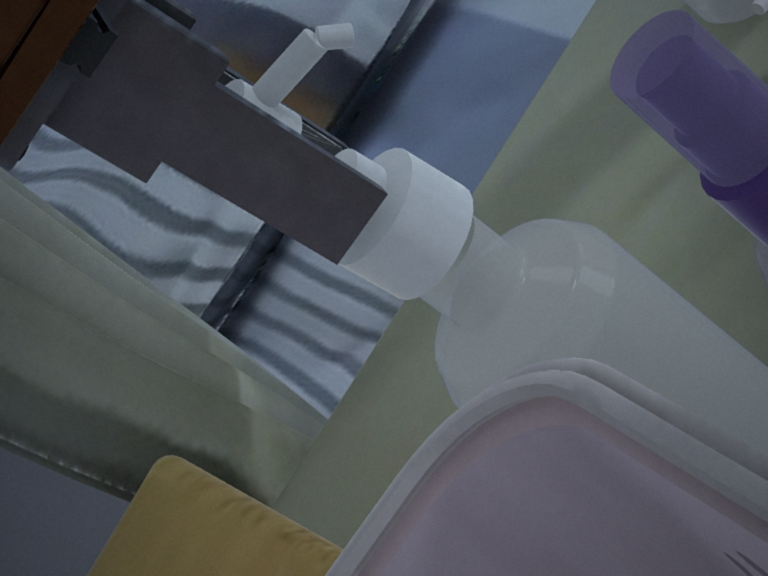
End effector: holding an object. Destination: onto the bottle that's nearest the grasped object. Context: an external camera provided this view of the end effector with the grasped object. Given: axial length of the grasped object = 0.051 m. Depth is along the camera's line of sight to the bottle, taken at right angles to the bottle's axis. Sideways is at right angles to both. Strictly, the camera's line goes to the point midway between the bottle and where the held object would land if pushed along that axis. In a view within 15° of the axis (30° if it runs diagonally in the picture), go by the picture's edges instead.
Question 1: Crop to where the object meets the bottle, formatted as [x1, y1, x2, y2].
[380, 160, 610, 390]
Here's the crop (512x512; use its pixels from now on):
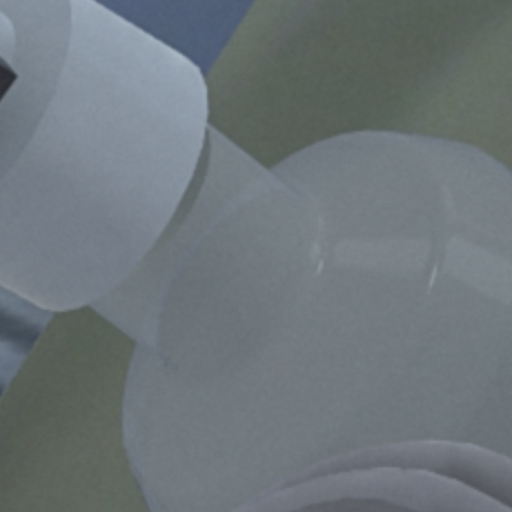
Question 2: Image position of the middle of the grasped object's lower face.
[116, 185]
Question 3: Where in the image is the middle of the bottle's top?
[235, 281]
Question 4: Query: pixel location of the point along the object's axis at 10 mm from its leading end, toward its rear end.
[30, 129]
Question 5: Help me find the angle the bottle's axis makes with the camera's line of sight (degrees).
58
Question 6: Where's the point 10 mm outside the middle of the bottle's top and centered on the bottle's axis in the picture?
[157, 222]
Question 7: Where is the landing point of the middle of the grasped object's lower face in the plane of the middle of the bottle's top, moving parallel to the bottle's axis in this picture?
[238, 277]
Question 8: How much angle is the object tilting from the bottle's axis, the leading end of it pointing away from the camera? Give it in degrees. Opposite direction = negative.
-1
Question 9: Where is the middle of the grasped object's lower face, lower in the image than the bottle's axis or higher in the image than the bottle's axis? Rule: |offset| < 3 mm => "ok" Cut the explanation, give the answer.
ok
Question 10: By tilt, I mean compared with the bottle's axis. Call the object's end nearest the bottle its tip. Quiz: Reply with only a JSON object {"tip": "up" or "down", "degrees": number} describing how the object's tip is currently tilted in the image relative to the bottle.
{"tip": "up", "degrees": 4}
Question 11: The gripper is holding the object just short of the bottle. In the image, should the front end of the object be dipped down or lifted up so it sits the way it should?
down
